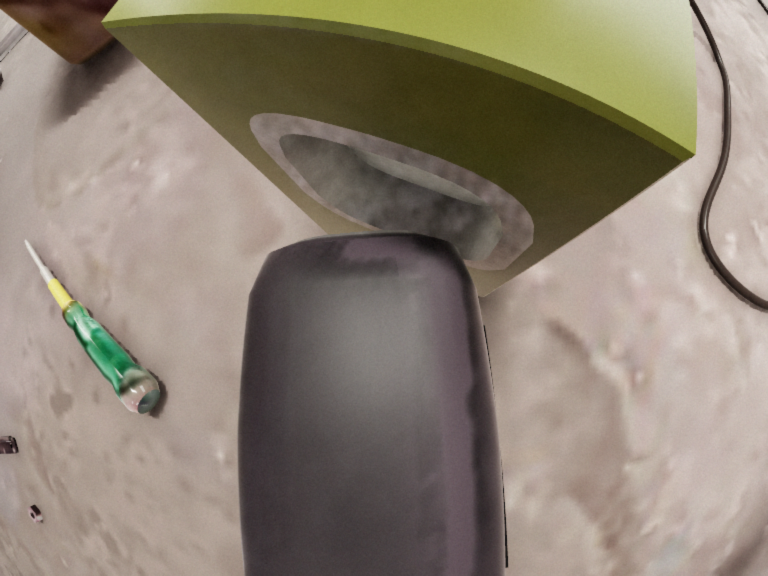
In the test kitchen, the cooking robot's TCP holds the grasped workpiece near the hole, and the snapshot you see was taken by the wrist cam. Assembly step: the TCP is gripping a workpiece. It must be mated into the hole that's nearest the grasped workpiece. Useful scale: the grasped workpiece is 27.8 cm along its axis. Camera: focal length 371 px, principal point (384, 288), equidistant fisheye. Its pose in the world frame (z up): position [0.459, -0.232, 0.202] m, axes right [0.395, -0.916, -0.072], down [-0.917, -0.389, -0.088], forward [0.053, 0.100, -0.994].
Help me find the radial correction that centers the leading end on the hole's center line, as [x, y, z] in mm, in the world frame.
[0.0, -0.1, 0.0]
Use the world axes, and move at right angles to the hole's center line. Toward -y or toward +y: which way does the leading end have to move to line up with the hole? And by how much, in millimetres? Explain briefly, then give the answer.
Move to the right ≈ 0.1 mm, along [0.00, -0.99, -0.16]
Move further from the camera ≈ 0.0 mm, along [0.00, 0.16, -0.99]
y: 0.1 × -0.99 + 0.0 × 0.16 = -0.1 mm
=> -y, 0.1 mm
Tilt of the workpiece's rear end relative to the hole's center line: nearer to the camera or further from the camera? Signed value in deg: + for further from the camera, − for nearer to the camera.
-12
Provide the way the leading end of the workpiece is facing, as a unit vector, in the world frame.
[0.89, 0.43, -0.13]
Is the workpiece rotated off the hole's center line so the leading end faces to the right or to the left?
left
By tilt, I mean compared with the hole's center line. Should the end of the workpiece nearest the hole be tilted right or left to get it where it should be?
right
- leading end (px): (369, 260)
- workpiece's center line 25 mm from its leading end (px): (372, 381)
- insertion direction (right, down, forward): [0.39, -0.92, 0.05]
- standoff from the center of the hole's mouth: 12.5 mm
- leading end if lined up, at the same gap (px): (369, 260)
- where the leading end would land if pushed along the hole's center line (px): (392, 208)
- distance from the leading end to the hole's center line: 0.1 mm
